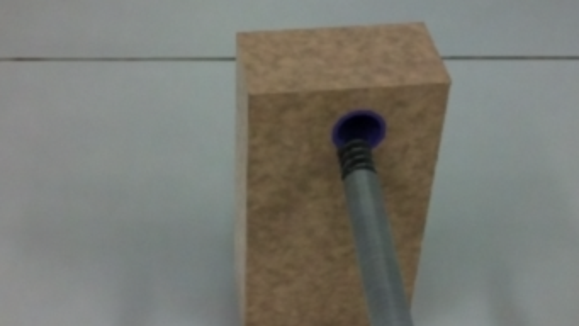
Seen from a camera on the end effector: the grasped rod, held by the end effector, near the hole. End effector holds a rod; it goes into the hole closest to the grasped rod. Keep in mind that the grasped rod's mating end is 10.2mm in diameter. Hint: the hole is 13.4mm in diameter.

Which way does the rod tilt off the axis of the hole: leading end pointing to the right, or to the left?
Right
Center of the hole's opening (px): (358, 132)
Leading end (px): (352, 145)
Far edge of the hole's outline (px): (364, 148)
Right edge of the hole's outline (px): (380, 125)
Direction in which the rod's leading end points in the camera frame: [-0.05, -0.66, 0.75]
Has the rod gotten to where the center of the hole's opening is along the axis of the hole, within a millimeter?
No
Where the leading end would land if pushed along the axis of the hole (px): (349, 135)
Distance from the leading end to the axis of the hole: 2.9 mm
